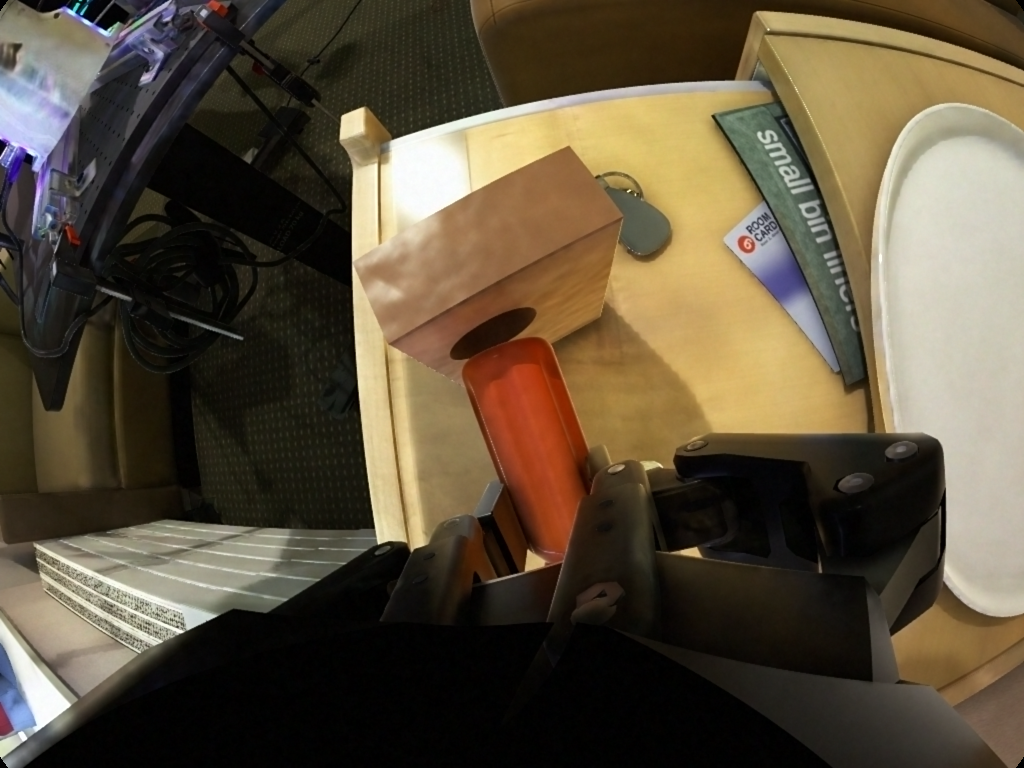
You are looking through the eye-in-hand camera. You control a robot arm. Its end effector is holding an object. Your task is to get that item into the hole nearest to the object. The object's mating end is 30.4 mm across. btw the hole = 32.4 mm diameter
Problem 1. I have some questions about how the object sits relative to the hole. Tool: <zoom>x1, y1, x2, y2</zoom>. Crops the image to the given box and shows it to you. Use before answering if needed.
<zoom>300, 210, 720, 630</zoom>
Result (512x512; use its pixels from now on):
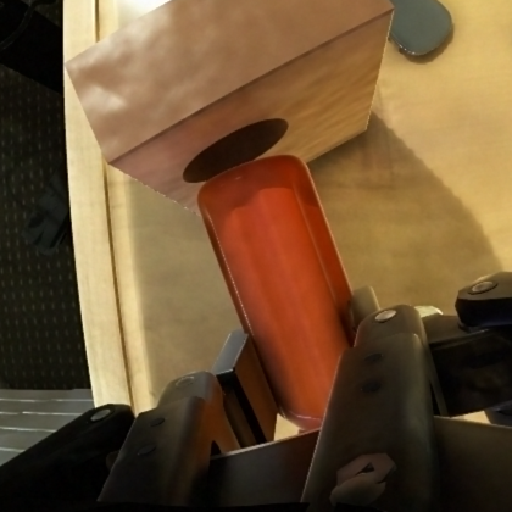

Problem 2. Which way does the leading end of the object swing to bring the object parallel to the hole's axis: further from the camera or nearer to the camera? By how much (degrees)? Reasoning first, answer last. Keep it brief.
If it were straight, the object would be seen about 75° from end-on
It's seen about 81° from end-on
Its rear end leans 81 - 75 = 6° further from the camera, so its leading end points nearer to the camera
So: 6° further

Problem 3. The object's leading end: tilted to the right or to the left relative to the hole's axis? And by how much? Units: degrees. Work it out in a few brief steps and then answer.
Leading end at (246, 170)
50 mm back along its center line: (310, 349)
If it were straight, that would be at (338, 340)
The difference has a component of 29.9 px to the left
At about 3.9 px/mm, that's 29.9 / 3.9 = 7.7 mm
Its rear end leans asin(7.7 / 50) = 9° that way, so its leading end points to the right
So: 9° right

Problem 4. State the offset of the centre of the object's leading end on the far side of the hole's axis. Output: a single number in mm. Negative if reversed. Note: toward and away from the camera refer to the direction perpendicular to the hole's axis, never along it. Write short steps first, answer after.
Leading end at (246, 170), hole at (236, 152)
Gap along the axis ≈ 6.7 mm
Pushed straight in, it lands at (234, 148)
Its miss has a component of 3.6 px nearer to the camera
Scale that way ≈ 1.11 px/mm
Offset = 3.6 / 1.11 = 3.2 mm
So: -3.2
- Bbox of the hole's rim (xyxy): [182, 118, 288, 182]
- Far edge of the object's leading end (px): (250, 176)
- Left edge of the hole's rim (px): (184, 180)
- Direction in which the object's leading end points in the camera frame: [-0.33, -0.94, 0.08]
